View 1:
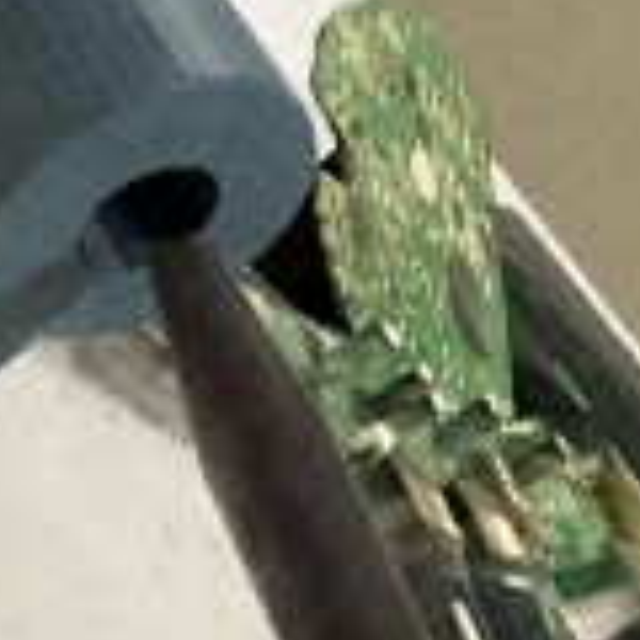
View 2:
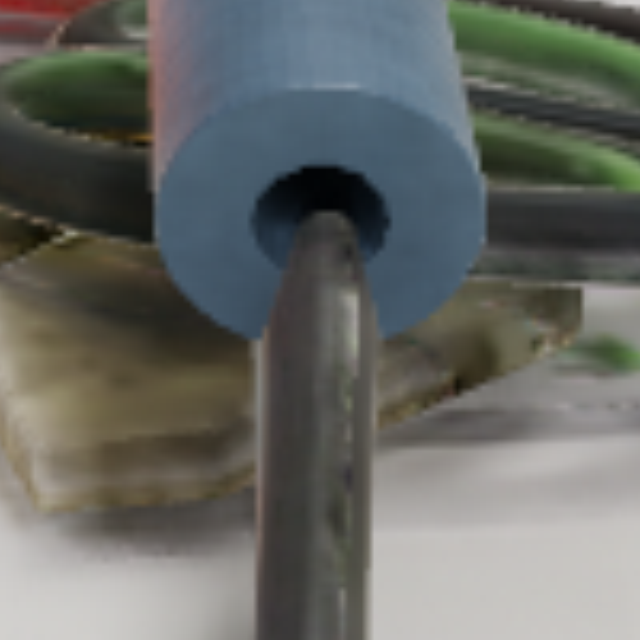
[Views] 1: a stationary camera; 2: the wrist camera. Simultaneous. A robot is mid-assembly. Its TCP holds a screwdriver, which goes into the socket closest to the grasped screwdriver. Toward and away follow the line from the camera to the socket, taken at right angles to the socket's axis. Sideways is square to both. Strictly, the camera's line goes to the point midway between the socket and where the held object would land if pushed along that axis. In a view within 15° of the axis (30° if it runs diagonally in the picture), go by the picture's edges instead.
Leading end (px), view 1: (175, 248)
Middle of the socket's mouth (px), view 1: (148, 221)
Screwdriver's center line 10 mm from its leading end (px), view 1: (241, 407)
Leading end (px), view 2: (326, 230)
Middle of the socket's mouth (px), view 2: (320, 221)
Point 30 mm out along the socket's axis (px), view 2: (345, 450)
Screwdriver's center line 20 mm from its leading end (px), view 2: (317, 407)
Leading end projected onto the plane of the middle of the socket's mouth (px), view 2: (324, 215)
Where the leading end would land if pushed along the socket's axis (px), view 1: (157, 217)
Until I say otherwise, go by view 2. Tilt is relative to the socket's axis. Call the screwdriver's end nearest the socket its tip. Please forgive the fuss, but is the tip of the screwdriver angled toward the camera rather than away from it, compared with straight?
Yes
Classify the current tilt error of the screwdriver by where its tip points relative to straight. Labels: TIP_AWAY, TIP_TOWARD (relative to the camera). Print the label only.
TIP_TOWARD
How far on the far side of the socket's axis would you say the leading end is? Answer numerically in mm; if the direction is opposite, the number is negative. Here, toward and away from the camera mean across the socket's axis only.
0
